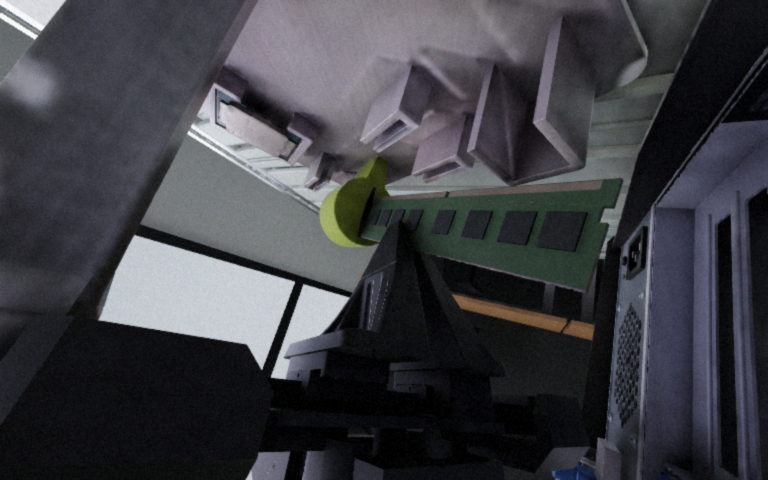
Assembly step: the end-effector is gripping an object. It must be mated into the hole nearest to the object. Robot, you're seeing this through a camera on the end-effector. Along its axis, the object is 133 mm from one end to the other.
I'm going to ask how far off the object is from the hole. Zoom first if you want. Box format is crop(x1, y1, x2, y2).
crop(330, 110, 500, 280)
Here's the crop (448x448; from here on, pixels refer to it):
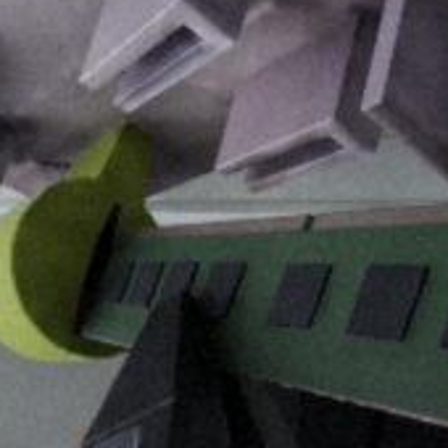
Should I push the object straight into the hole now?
Not yet. Tilt the object's back end 8 degrees up in the image and 6 degrees farther from the camera, pivoting on its leading end. Move the object 4.2 mm up in the image and 2.1 mm farther from the camera. Then guide it straight in.
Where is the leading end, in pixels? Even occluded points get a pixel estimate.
[103, 282]
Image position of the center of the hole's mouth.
[97, 267]
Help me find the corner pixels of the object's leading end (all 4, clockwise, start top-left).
[121, 229], [126, 231], [84, 336], [80, 334]
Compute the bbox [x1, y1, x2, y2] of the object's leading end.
[80, 229, 126, 336]
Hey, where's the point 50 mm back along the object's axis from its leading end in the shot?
[212, 290]
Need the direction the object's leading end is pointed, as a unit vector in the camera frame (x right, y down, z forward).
[-0.48, -0.11, 0.87]
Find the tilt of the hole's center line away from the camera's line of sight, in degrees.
30 degrees
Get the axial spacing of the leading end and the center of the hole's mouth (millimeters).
4.8 mm
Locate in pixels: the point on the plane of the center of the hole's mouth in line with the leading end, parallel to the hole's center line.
[94, 284]
